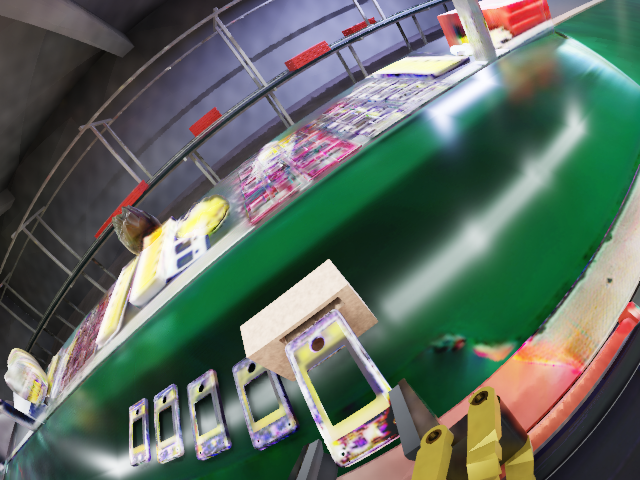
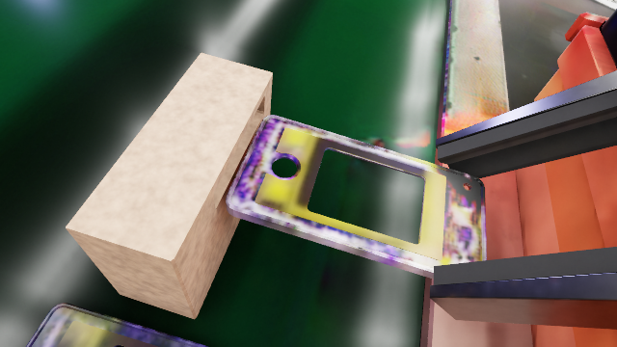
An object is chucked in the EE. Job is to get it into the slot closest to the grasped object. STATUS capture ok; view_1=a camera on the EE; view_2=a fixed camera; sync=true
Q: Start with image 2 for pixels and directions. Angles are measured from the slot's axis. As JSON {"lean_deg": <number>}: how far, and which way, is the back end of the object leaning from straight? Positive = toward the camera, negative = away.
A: {"lean_deg": -2}
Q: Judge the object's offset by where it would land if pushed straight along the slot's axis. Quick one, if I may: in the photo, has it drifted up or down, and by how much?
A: Down, 4 mm
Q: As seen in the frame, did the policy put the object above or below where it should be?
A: Below
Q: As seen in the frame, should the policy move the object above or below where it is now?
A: Above
